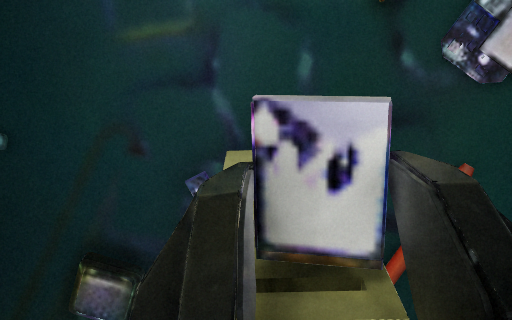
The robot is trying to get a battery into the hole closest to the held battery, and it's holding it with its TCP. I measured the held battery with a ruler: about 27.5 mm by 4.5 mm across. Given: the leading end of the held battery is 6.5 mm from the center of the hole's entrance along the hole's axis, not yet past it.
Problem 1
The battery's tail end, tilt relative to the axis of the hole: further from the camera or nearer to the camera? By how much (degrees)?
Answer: 0 degrees
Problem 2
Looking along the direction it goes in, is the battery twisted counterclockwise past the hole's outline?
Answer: No.
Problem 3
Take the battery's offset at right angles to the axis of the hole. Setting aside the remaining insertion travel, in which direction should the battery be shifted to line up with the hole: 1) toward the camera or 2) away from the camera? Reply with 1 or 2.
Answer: 2
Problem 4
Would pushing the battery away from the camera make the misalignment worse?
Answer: No
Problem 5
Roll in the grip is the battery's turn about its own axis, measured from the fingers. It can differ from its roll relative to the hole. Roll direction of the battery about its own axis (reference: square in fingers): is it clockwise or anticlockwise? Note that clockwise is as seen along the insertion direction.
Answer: Clockwise
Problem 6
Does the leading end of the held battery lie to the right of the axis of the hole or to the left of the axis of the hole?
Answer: Right
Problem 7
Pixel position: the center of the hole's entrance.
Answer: [300, 284]
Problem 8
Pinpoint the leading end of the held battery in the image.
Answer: [318, 260]
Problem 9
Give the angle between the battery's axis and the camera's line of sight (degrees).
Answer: 61 degrees
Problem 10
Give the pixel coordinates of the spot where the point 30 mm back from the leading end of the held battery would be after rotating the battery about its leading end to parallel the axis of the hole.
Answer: [319, 127]
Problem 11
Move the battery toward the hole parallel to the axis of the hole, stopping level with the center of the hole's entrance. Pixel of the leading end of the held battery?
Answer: [318, 286]
